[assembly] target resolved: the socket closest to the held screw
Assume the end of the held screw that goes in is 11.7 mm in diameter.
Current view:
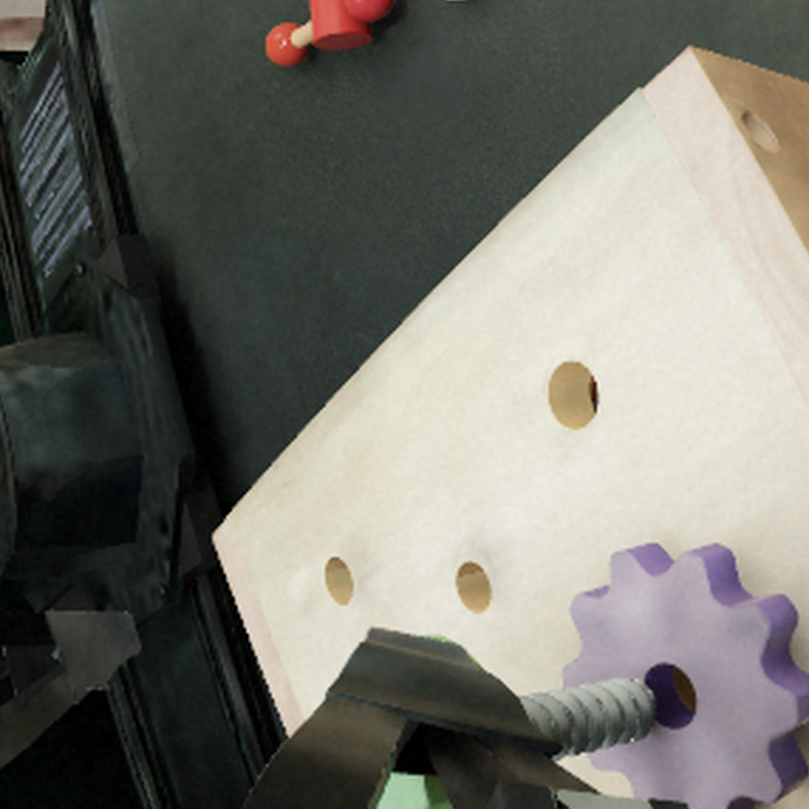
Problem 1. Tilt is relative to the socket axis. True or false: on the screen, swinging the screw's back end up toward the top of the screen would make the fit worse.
True
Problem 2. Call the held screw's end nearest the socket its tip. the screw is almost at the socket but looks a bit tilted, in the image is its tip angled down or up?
its tip is angled down.
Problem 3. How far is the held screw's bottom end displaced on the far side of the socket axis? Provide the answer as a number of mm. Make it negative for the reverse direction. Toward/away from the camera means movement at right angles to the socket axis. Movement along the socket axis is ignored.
7.4
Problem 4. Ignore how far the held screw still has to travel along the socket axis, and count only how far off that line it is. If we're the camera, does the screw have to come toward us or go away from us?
toward us
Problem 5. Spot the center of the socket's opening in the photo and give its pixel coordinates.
(669, 696)
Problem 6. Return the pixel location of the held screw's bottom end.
(635, 708)
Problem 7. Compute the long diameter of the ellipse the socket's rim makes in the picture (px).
69 px
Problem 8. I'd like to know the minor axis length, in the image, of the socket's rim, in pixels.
50 px
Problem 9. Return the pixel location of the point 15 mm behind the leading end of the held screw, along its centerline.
(577, 721)
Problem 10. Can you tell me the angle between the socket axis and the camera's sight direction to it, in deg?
43°
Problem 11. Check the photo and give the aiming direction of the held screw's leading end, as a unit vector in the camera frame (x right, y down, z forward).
[0.72, -0.09, 0.69]
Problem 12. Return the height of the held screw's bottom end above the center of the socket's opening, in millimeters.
1.3 mm
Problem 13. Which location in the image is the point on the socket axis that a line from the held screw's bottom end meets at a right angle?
(664, 698)
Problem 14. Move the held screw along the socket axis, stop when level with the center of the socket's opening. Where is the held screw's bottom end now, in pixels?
(640, 706)
